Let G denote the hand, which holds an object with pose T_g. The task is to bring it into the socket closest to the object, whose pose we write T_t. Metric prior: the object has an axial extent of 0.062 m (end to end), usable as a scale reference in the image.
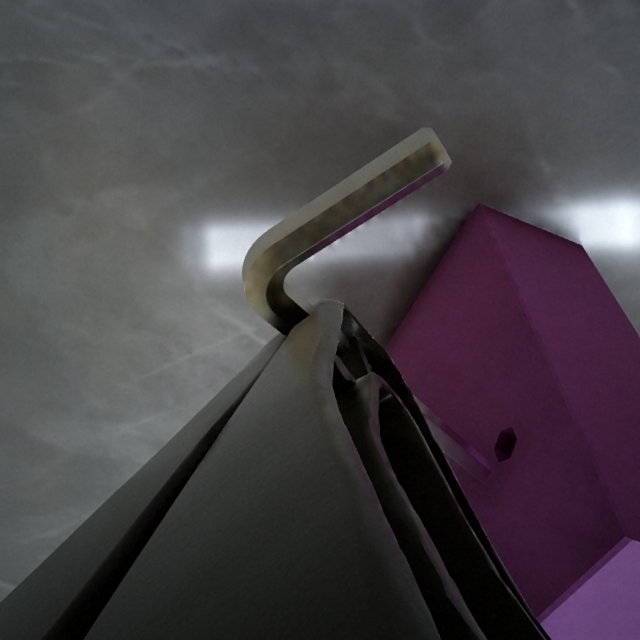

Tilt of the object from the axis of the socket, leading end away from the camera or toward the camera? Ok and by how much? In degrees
away, 32°

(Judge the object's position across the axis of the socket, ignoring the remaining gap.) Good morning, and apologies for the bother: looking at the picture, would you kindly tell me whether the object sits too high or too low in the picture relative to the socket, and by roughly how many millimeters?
Too low, by 5 mm

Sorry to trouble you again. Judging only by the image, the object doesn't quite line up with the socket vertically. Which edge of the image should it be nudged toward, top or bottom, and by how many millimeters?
Top, 5 mm

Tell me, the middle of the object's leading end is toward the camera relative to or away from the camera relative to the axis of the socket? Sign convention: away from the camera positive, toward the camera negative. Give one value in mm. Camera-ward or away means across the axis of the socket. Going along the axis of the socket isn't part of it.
-1

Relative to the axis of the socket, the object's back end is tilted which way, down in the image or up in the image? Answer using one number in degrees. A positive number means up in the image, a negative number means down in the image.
13

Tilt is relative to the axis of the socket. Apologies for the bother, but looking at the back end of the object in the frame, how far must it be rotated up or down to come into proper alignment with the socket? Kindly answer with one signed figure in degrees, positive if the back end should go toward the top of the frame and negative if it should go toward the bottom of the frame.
-13°
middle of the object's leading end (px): (478,472)
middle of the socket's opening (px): (505,444)
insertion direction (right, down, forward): [0.91, 0.30, 0.28]
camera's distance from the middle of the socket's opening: 12.3 cm
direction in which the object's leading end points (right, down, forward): [0.53, 0.48, 0.70]
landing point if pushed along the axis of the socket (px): (499,478)
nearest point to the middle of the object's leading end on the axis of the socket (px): (485,438)
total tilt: 34°
